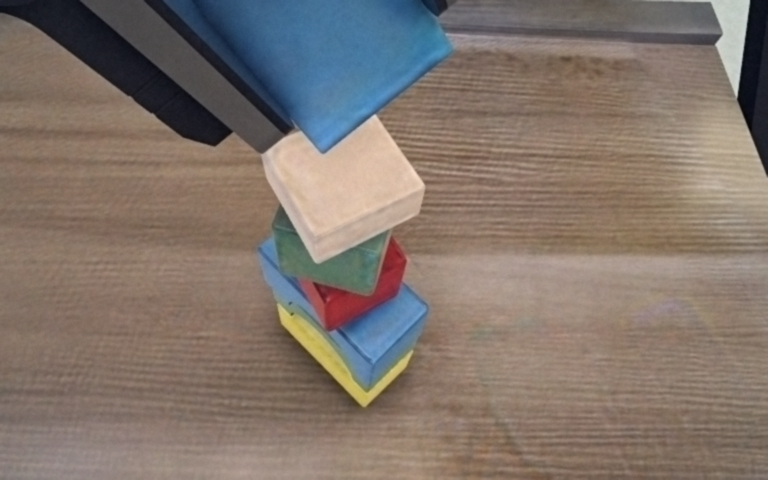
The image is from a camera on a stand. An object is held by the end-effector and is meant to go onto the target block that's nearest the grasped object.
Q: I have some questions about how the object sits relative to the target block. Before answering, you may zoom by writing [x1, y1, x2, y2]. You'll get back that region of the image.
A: [190, 0, 540, 350]
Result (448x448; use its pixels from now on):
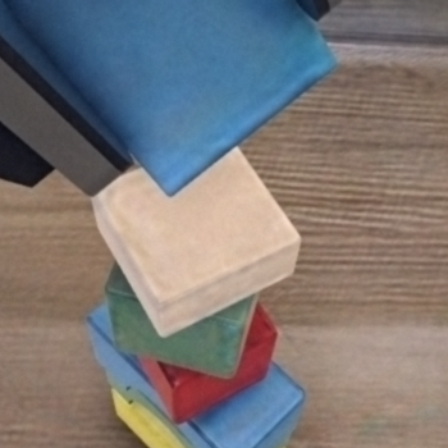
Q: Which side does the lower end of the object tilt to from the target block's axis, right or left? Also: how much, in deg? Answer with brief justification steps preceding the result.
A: Lower end at [198, 63]
10 mm back along its center line: [173, 26]
If it were straight, that would be at [200, 6]
The difference has a component of 26.1 px left
At about 7.71 px/mm, that's 26.1 / 7.71 = 3.4 mm
Its tail end leans asin(3.4 / 10) = 20° that way, so its lower end points right
Final answer: Right, 20°
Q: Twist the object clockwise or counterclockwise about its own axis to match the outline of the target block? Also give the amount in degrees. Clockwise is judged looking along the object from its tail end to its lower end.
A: Clockwise, 2°
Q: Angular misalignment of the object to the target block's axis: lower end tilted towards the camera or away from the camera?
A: Away
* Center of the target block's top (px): [195, 211]
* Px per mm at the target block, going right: 5.3
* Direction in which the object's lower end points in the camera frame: [0.26, 0.16, 0.95]
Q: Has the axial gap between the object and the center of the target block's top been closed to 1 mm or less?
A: No
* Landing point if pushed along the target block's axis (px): [195, 210]
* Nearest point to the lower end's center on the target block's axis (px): [198, 65]
